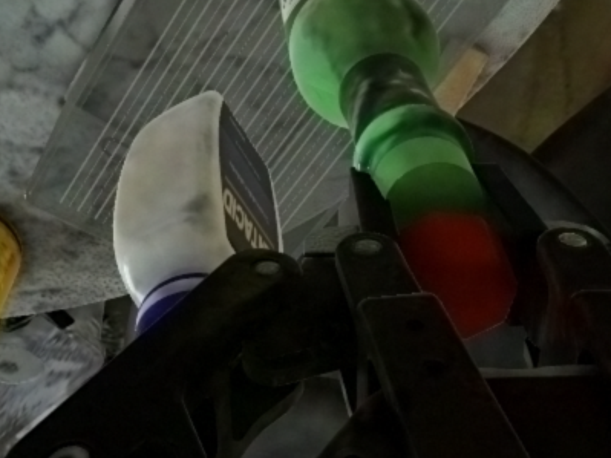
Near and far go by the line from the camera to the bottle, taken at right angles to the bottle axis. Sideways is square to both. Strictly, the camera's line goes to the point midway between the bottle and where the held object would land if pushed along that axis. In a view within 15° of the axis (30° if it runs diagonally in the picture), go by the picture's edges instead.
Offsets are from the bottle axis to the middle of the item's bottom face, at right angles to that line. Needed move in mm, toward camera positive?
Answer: 6.7 mm

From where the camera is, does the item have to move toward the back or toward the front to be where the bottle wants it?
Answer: front

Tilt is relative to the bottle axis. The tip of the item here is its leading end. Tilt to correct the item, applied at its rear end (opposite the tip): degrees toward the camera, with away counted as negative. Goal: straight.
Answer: 5°

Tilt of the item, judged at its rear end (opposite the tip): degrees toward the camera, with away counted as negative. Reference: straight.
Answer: -5°

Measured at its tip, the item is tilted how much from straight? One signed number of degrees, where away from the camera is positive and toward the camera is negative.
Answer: -5°

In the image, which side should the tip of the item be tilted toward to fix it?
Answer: Left

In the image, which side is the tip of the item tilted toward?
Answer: Right

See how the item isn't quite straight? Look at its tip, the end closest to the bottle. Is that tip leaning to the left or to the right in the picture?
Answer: Right
